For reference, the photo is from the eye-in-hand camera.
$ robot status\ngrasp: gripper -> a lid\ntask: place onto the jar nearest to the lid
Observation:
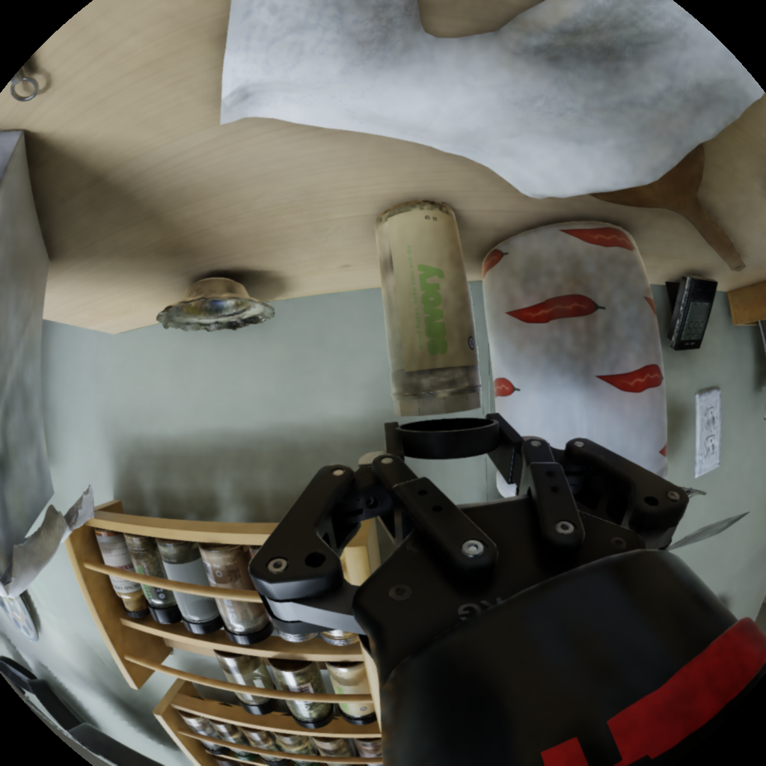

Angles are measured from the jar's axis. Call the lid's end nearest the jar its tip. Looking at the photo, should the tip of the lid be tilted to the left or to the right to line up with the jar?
To the left.
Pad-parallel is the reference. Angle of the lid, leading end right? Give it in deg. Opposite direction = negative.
0
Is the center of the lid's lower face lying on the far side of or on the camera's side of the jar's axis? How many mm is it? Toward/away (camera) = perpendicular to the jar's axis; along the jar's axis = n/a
Can't tell exactly from this view: probably between 26.0 mm to the camera's side and 0.0 mm. I'd look again from closer, or from another side.
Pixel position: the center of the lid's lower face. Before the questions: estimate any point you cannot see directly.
(446, 424)
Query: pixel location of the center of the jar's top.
(438, 410)
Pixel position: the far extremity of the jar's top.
(438, 407)
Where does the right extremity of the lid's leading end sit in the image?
(498, 420)
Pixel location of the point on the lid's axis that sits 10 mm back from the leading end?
(447, 444)
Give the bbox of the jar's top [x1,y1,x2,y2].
[395, 405, 481, 416]
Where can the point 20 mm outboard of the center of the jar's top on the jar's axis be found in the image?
(441, 449)
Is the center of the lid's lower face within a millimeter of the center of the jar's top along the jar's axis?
no
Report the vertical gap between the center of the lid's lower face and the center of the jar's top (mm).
6.3 mm
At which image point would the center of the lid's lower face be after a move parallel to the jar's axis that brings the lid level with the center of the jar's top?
(445, 411)
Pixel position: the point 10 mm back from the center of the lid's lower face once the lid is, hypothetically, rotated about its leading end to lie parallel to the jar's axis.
(448, 444)
